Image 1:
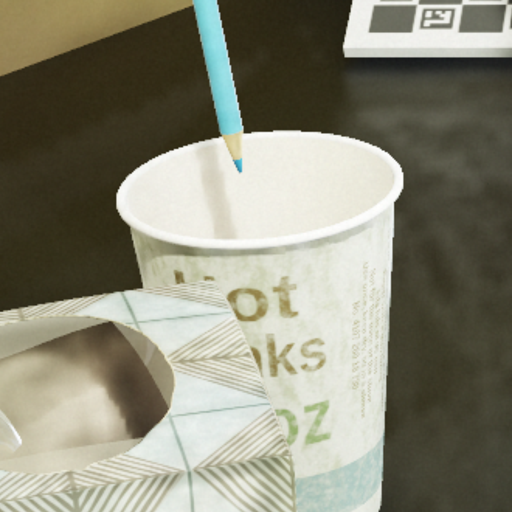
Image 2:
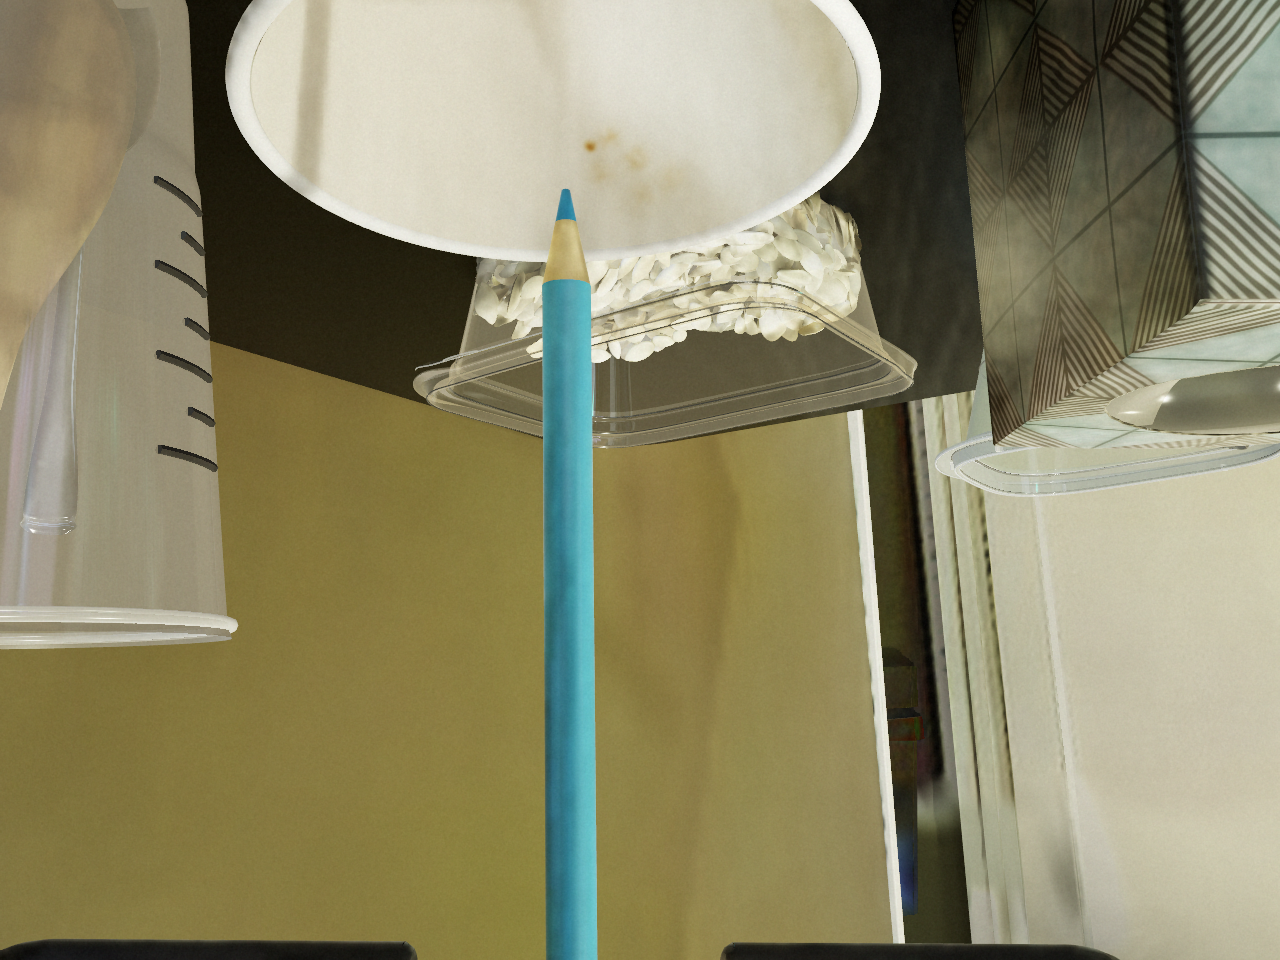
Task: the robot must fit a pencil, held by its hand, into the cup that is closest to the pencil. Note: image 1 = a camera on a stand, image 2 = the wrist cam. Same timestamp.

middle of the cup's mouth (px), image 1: (259, 184)
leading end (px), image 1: (240, 173)
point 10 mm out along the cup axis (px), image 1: (256, 154)
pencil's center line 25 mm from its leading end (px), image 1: (225, 99)
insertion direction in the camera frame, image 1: [0.07, 0.92, 0.38]
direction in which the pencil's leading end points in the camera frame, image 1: [0.18, 0.91, 0.37]
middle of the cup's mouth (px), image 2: (560, 139)
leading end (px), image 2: (565, 188)
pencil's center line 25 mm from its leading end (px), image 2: (567, 356)
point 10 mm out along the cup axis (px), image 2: (562, 204)
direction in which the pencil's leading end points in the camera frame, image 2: [-0.01, -1.00, 0.09]
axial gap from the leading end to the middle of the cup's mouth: 0.0047 m
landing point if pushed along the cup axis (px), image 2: (565, 158)
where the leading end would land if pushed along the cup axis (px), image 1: (241, 187)
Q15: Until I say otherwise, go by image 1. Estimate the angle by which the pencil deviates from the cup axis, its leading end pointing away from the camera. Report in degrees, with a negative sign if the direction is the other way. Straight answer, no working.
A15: 0
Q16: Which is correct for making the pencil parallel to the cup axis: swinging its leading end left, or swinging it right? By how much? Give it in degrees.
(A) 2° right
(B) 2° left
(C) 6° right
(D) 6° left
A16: D
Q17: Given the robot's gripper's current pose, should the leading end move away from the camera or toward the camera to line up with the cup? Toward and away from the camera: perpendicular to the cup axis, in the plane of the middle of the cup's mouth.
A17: away
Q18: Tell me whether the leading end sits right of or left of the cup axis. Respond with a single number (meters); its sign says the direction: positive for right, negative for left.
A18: -0.0056
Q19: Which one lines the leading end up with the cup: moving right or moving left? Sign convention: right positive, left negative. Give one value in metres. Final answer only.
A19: +0.0056
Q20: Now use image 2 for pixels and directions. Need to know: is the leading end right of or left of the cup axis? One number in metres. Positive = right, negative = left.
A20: +0.0006
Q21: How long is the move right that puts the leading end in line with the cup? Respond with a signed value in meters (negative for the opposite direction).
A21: -0.0006
